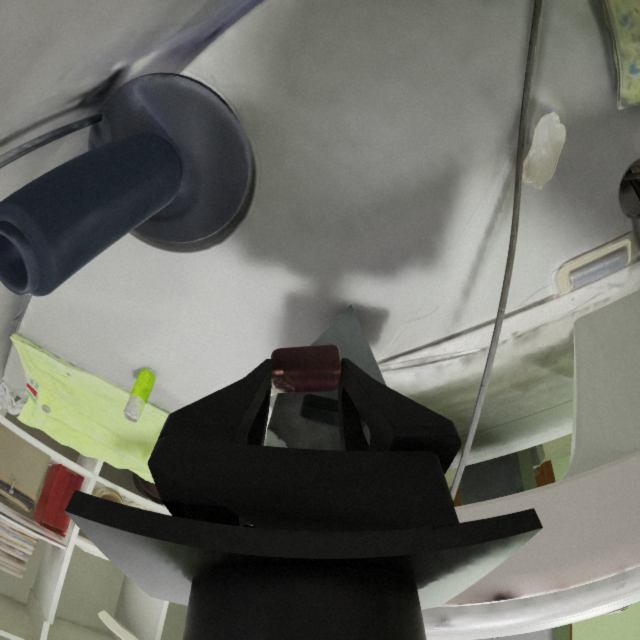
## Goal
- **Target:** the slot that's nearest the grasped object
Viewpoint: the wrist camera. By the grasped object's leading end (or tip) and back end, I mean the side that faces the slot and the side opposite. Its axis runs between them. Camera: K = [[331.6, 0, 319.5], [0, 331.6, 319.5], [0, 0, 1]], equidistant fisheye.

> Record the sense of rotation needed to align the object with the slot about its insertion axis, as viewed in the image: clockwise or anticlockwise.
clockwise

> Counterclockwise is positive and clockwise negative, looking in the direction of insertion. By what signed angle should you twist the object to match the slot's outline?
-13.0°

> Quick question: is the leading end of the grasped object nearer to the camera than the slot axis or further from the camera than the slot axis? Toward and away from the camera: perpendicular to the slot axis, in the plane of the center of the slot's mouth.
Further

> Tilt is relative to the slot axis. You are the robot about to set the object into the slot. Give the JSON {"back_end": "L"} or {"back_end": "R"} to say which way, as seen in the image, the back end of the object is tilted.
{"back_end": "L"}

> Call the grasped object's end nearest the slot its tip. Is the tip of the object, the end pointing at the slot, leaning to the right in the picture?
Yes

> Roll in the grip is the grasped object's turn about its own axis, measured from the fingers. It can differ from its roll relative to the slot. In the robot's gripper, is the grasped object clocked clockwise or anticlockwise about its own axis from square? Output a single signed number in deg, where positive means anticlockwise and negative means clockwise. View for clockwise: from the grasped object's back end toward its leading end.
4.3

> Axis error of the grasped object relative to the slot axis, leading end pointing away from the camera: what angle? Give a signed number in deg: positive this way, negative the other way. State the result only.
10.1

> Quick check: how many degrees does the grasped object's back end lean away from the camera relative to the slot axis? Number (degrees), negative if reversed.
-10.1

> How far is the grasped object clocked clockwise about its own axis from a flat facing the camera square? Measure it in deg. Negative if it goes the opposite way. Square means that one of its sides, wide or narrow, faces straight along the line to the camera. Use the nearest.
6.0
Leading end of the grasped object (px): [305, 381]
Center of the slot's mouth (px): [333, 412]
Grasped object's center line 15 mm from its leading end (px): [303, 366]
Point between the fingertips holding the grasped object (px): [306, 370]
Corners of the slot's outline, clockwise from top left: [304, 392], [366, 405], [363, 432], [298, 418]
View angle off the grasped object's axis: 26.9°
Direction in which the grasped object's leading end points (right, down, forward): [0.03, 0.60, 0.80]
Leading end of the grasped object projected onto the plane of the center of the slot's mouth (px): [302, 395]
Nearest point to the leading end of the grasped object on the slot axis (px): [339, 398]
